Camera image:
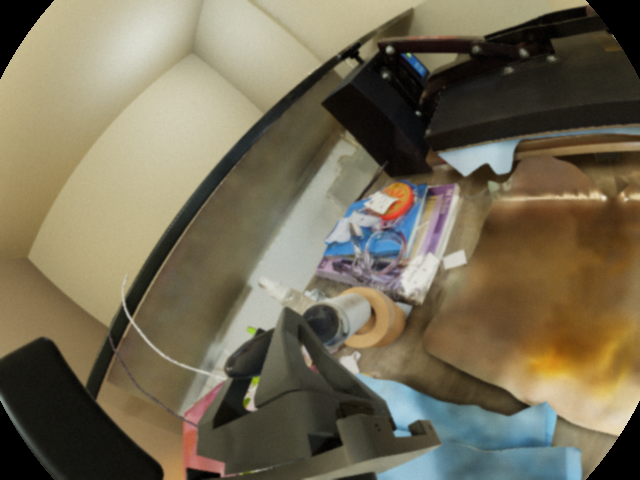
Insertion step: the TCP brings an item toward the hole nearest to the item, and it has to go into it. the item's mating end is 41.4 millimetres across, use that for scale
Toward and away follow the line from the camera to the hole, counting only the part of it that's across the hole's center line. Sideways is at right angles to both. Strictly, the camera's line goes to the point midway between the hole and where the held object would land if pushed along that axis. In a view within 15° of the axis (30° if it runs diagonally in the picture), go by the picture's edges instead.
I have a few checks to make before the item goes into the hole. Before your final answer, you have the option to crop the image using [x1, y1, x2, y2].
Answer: [270, 250, 410, 390]
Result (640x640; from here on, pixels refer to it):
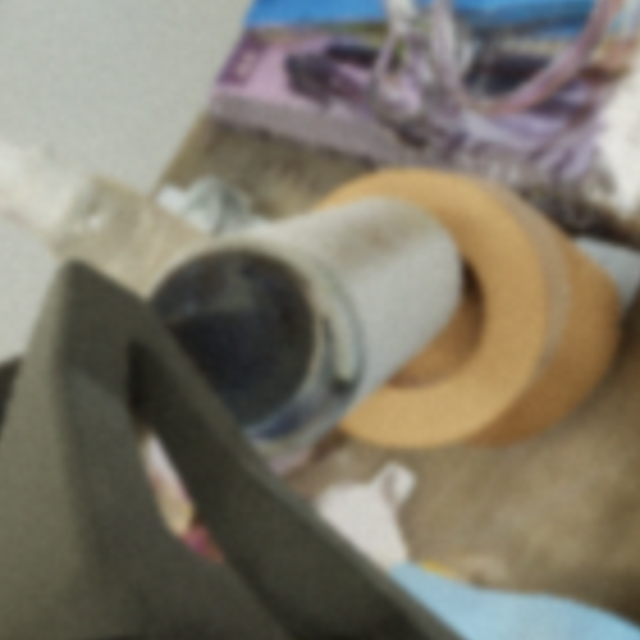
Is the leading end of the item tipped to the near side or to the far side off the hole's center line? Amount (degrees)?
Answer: Far side, 2°
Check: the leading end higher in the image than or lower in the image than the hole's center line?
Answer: Higher
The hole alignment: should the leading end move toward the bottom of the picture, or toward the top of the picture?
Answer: Down
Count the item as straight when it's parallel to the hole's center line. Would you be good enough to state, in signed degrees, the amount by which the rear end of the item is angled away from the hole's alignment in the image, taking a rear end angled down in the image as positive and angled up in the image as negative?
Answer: +5°
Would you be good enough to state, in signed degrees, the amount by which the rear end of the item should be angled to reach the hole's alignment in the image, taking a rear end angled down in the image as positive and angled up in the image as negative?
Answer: -5°
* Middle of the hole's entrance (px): (405, 310)
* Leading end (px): (382, 276)
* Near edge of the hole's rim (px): (482, 288)
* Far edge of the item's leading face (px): (308, 297)
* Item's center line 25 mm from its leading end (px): (357, 291)
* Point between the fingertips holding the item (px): (38, 331)
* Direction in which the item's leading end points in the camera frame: [0.36, 0.14, 0.92]
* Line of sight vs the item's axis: 15°
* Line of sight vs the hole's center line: 17°
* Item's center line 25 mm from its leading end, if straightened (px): (350, 283)
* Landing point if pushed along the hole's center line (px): (391, 274)
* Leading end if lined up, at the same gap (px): (397, 313)
